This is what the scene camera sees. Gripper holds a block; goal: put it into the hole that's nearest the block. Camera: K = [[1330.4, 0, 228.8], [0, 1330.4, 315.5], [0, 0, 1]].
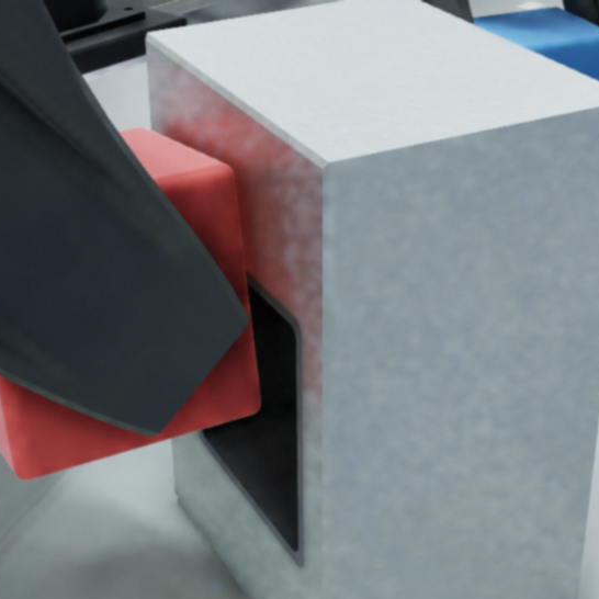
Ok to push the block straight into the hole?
No. Twist the block 9 degrees clockwise, as seen from its rear end. Shift the block 20 mm down in the image and 1 mm towards the camera. Then push it straight in.
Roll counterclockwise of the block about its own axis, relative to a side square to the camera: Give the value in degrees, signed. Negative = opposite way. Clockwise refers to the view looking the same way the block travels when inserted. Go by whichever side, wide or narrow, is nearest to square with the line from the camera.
-19
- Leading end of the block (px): (203, 262)
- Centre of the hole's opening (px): (243, 387)
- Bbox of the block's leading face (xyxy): [146, 123, 266, 414]
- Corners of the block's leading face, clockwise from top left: (146, 123), (236, 163), (266, 414), (177, 341)
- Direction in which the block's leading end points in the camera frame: [0.91, -0.24, 0.33]
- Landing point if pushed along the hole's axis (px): (209, 261)
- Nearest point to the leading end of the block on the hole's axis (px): (238, 389)
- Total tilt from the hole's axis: 1 degree
